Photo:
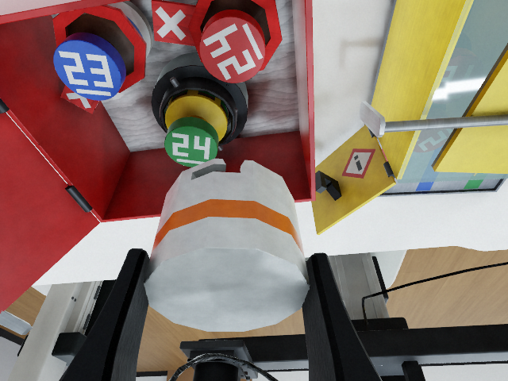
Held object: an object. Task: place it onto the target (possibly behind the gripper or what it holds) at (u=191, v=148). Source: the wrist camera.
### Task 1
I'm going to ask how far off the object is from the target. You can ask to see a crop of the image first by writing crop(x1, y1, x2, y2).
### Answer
crop(120, 70, 380, 330)
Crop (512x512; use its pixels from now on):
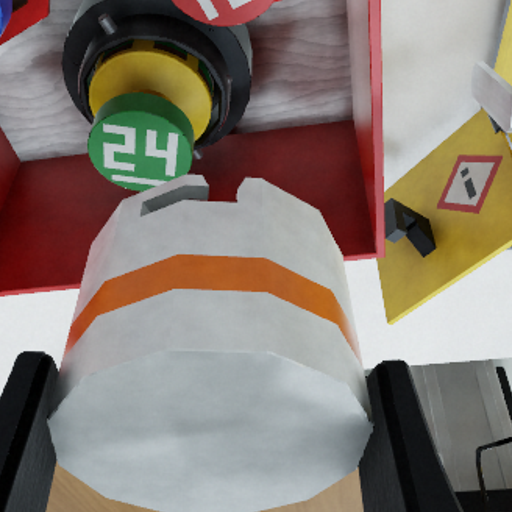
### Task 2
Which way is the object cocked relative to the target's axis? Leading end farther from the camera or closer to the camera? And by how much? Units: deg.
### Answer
Farther, 5 degrees
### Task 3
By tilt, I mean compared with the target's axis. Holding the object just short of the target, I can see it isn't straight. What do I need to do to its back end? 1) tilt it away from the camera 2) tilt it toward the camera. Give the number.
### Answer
1
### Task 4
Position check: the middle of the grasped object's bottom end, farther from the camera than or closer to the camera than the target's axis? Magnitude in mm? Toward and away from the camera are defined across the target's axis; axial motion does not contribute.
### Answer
Closer, 9.1 mm
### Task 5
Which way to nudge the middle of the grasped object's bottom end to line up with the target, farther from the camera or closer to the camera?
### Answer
Farther
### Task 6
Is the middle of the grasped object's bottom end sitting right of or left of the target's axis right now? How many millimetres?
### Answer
Right, 26.1 mm
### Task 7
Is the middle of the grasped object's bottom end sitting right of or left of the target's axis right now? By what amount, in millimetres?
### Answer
Right, 26.1 mm
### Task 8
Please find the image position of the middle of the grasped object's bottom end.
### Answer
(217, 272)
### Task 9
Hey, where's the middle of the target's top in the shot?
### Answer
(140, 154)
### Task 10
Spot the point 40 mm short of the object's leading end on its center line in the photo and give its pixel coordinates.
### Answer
(213, 410)
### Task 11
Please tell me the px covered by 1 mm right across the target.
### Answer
3.2
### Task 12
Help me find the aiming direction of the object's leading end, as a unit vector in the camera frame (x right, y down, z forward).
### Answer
[-0.03, -0.67, 0.74]
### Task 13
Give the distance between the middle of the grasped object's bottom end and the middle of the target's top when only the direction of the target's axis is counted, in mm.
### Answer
51.8 mm
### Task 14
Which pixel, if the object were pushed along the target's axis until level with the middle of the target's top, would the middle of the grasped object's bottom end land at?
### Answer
(225, 145)
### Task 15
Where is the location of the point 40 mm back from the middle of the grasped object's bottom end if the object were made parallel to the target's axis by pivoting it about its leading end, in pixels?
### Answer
(208, 418)
